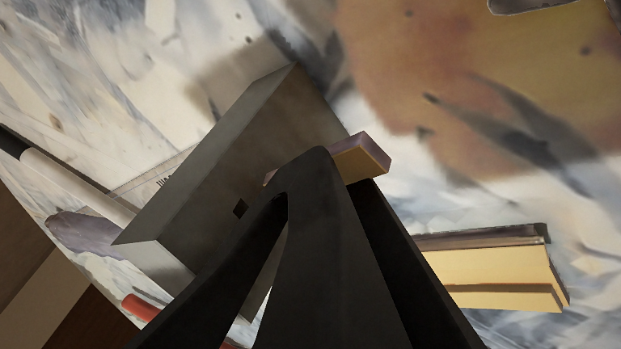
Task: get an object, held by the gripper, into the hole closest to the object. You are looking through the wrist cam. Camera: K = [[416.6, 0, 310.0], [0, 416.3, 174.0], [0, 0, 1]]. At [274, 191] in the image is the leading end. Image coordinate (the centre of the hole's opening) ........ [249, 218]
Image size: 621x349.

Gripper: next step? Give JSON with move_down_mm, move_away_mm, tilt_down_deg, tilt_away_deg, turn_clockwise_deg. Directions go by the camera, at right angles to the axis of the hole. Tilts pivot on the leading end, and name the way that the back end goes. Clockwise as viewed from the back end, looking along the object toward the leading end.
{"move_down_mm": 6.0, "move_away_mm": -6.9, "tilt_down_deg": 6, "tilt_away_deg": 0, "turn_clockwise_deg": 8}
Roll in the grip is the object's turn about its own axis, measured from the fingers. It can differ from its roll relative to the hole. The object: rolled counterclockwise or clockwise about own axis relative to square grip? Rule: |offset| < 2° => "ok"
ok
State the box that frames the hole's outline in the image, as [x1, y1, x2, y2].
[231, 197, 266, 238]
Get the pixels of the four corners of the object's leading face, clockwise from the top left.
[264, 174], [290, 195], [285, 207], [258, 186]
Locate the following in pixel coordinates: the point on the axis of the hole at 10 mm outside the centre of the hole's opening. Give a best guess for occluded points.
[275, 214]
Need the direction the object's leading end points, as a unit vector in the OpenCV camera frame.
[-0.70, 0.26, 0.66]
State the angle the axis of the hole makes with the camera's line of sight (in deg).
39
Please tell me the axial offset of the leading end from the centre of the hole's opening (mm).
3.9
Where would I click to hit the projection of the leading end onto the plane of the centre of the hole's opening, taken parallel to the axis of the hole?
[265, 193]
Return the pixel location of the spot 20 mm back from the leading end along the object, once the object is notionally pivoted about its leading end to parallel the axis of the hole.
[331, 179]
